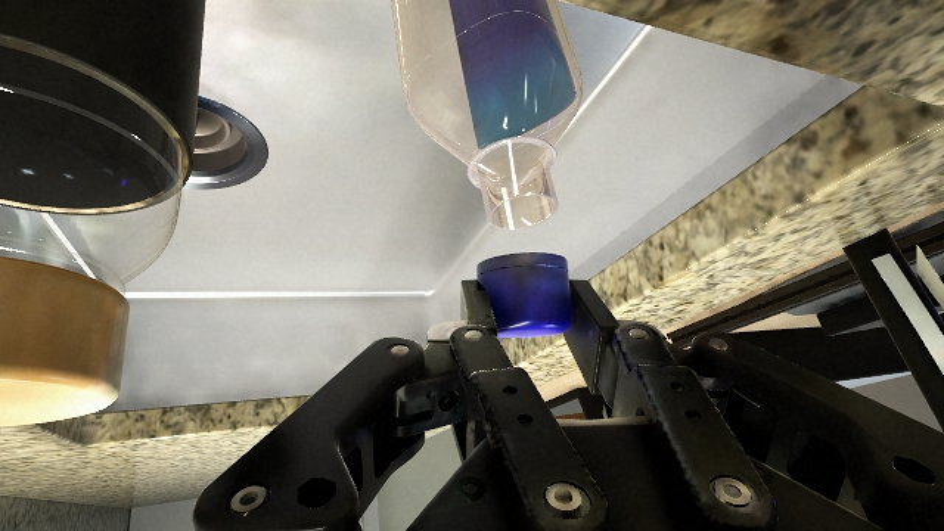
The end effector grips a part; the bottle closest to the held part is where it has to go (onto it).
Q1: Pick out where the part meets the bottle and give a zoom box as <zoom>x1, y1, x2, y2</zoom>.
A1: <zoom>430, 140, 660, 370</zoom>
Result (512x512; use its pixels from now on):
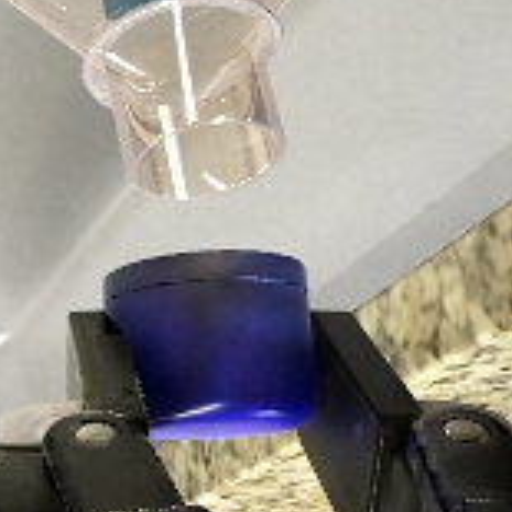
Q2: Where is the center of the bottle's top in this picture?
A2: x=206, y=160
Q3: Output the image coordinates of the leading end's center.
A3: x=203, y=276
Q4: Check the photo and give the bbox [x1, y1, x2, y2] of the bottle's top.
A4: [126, 116, 285, 200]
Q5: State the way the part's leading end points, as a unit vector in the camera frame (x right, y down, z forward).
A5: [-0.04, -0.97, 0.24]
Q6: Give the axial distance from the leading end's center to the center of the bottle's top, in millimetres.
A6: 18.0
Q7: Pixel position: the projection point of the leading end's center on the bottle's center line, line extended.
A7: x=230, y=264
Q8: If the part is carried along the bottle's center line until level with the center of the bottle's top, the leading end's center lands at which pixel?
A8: x=180, y=173
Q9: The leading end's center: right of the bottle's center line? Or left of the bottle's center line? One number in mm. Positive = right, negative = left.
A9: -4.3
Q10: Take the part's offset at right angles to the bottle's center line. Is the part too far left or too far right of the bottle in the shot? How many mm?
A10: Left, 4.3 mm
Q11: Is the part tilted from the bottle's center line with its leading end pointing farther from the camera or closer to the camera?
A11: closer
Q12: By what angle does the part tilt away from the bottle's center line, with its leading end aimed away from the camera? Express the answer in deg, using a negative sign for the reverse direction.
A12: -8
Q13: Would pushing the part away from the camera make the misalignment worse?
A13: Yes
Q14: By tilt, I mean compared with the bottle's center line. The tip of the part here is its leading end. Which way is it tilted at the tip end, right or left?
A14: right
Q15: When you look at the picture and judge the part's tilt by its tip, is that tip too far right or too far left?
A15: The tip is too far right.
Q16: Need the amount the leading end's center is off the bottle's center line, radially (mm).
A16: 4.7
